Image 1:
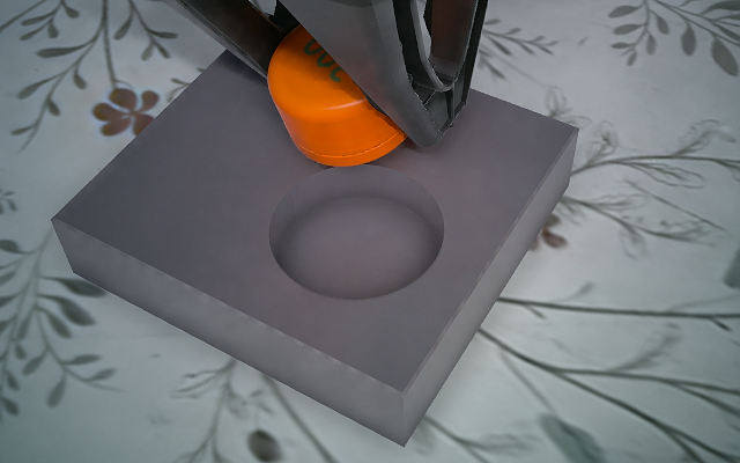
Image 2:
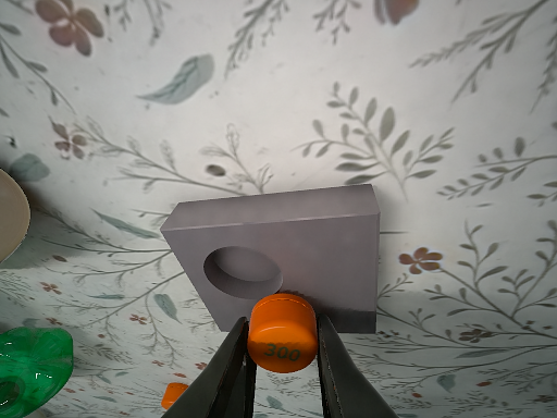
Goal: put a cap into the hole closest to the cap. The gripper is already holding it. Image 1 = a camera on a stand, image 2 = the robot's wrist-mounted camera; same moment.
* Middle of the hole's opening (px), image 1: (356, 228)
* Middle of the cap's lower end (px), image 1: (354, 110)
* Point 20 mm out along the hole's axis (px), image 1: (351, 161)
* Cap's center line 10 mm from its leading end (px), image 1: (342, 81)
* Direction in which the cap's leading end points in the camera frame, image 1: [0.25, 0.52, 0.82]
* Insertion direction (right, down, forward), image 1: [0.03, 0.64, 0.77]
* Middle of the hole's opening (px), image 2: (242, 275)
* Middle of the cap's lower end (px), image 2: (283, 318)
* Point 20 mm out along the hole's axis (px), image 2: (231, 316)
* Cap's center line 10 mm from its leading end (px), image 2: (282, 336)
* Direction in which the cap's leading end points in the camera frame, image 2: [0.03, -0.39, 0.92]
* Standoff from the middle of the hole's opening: 6.4 mm
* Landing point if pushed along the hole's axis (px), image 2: (284, 306)
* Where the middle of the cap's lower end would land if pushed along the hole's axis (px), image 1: (356, 131)
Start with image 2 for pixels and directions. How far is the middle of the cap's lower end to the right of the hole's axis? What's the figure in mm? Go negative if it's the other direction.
22.0
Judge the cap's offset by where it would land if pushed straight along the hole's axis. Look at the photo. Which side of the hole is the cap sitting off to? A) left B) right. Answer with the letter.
B
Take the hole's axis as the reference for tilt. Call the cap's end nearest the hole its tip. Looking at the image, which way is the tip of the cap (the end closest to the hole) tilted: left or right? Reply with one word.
left
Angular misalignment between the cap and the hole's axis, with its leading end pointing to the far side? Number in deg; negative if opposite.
14
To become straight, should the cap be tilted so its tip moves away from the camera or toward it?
It should be tilted so its tip moves toward the camera.
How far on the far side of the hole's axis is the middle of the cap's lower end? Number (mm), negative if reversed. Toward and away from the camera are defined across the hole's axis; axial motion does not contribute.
17.7
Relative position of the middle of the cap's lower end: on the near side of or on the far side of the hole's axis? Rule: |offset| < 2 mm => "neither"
Far side
